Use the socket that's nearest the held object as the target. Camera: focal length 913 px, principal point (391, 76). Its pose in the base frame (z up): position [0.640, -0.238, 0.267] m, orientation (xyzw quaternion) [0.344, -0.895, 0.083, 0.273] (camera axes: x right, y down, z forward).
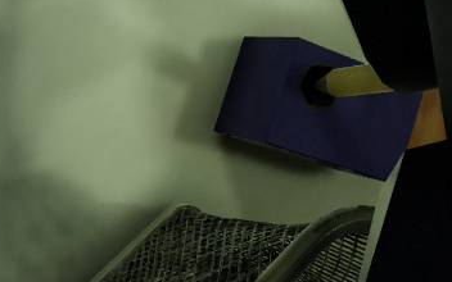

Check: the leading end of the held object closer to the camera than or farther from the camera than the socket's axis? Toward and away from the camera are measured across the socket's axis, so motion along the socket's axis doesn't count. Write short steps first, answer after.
Leading end at (313, 86), socket at (320, 86)
Gap along the axis ≈ 0.9 mm
Pushed straight in, it lands at (311, 86)
Its miss has a component of 9.0 px closer to the camera
Scale that way ≈ 3.1 px/mm
Offset = 9.0 / 3.1 = 2.9 mm
=> Closer
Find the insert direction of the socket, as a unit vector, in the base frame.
[0.00, 0.00, -1.00]
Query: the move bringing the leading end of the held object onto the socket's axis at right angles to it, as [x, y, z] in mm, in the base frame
[-2.3, -1.8, 0.0]
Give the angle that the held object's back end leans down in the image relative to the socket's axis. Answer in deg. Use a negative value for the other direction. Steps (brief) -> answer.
Leading end at (313, 86)
20 mm back along its center line: (357, 80)
If it were straight, that would be at (349, 89)
The difference has a component of 10.2 px up in the image
At about 3.76 px/mm, that's 10.2 / 3.76 = 2.7 mm
Its back end leans asin(2.7 / 20) = 8° that way, so its leading end points down in the image
=> -8
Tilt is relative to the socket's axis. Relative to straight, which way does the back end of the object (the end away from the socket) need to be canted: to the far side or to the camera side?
Camera side
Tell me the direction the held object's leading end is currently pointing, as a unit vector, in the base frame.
[0.02, 0.18, -0.98]
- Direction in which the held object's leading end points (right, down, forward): [-0.65, 0.08, 0.75]
